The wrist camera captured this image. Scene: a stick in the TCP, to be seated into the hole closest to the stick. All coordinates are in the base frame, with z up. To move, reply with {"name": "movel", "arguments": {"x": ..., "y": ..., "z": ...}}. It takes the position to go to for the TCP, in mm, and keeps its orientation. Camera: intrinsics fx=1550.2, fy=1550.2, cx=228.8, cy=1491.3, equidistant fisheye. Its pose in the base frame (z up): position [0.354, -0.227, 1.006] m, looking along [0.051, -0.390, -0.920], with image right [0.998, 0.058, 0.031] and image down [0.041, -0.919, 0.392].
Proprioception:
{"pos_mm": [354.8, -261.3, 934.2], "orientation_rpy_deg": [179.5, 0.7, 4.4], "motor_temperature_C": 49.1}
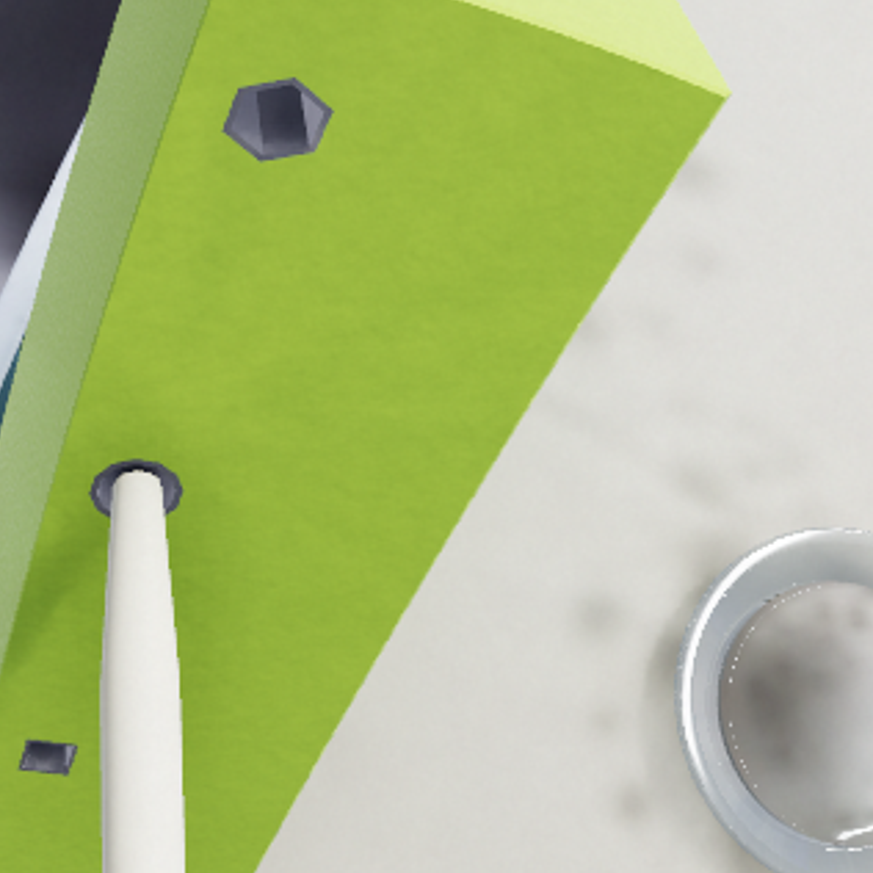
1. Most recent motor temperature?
49.1 C
